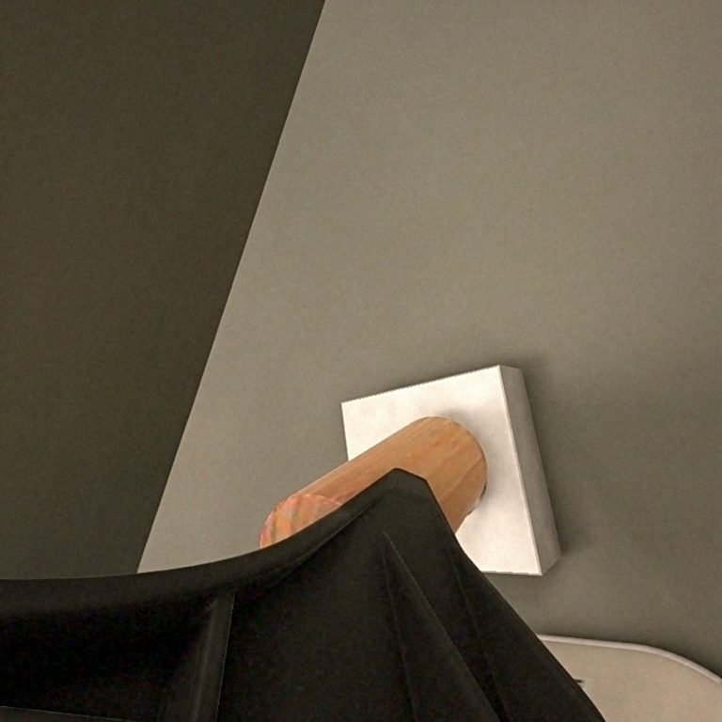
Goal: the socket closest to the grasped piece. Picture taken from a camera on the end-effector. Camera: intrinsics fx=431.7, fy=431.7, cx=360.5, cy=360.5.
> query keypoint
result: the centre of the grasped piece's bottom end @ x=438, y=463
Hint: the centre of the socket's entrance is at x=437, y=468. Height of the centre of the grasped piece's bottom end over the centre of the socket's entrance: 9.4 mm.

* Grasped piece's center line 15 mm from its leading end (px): x=426, y=475
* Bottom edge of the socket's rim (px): x=451, y=522
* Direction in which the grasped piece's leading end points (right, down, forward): [0.48, -0.11, 0.87]
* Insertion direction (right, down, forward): [0.63, 0.08, 0.78]
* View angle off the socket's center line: 30 degrees
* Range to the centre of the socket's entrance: 21.4 cm
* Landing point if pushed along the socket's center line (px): x=447, y=461
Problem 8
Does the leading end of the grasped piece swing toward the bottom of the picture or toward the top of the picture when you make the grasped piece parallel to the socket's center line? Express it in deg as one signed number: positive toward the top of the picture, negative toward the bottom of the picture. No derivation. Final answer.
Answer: -14
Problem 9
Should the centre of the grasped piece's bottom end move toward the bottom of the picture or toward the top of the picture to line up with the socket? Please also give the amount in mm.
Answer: Down, 2 mm
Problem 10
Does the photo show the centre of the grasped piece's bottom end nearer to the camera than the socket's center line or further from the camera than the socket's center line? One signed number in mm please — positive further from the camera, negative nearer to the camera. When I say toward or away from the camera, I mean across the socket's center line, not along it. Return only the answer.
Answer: -6
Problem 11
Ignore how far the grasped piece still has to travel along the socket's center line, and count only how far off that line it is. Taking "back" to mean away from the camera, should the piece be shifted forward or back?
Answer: back
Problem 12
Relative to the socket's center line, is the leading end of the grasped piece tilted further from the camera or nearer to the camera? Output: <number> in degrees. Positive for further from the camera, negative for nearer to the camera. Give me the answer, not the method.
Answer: 6
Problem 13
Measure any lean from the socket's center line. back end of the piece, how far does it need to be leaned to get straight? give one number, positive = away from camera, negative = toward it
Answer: +6°
